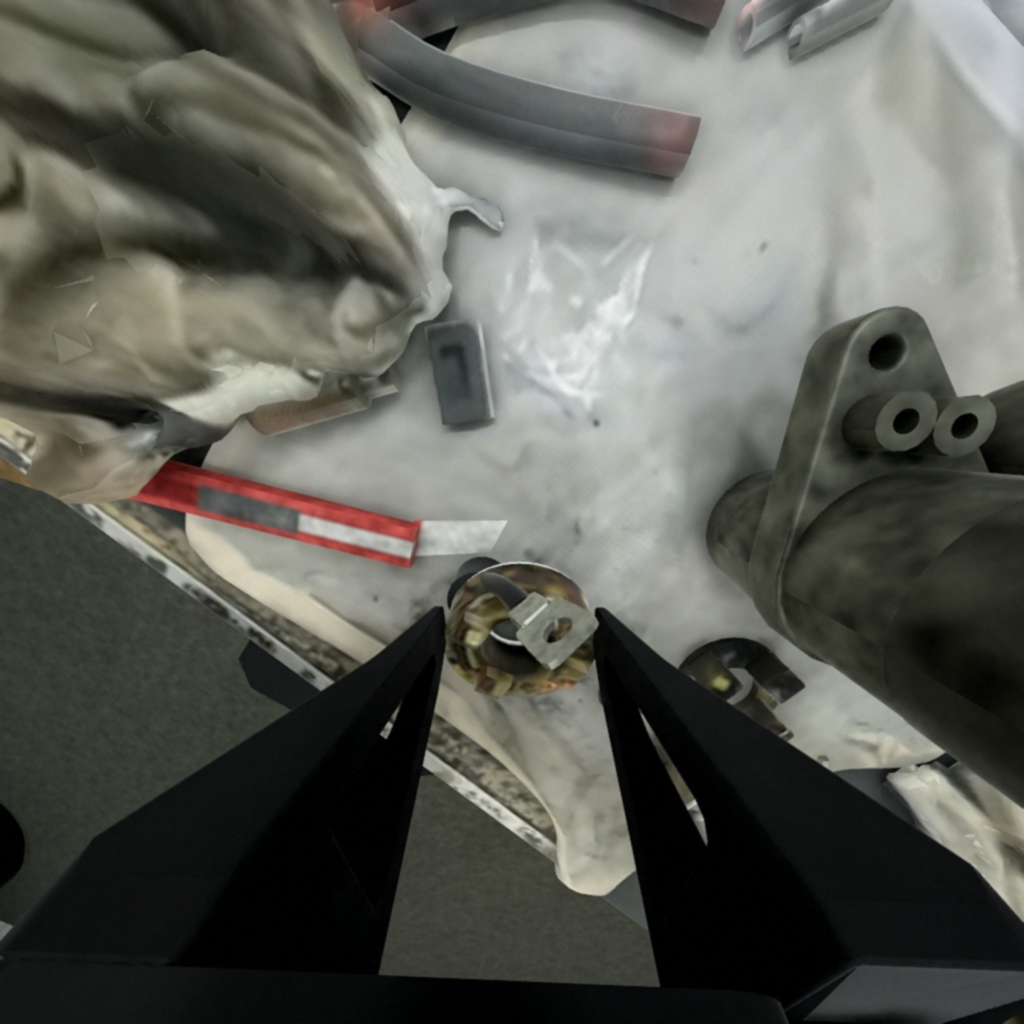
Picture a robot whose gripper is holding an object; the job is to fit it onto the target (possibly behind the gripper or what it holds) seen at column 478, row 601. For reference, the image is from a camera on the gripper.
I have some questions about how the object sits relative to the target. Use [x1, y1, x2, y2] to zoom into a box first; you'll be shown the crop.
[320, 510, 720, 910]
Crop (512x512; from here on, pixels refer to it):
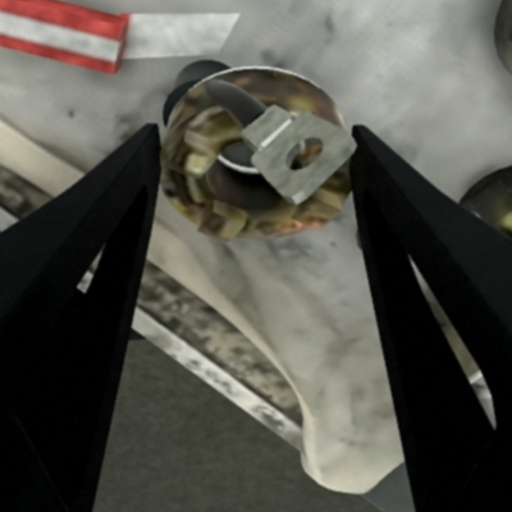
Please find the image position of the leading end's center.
(255, 135)
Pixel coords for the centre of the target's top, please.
(202, 116)
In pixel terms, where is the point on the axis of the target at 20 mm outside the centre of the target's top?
(193, 153)
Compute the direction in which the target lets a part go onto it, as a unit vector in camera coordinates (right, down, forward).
[0.02, -0.24, 0.97]
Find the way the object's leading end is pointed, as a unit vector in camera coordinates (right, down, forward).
[0.01, -0.45, 0.89]
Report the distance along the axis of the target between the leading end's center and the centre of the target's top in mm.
8.3 mm
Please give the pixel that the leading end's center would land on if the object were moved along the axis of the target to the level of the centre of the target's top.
(255, 121)
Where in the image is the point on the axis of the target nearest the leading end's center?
(199, 130)
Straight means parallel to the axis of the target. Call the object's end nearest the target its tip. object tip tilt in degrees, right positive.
-2
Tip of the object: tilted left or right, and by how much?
Left by 2°
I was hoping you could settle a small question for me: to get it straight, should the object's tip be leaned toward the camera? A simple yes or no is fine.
No
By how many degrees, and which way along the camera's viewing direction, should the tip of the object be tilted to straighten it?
13° away from the camera
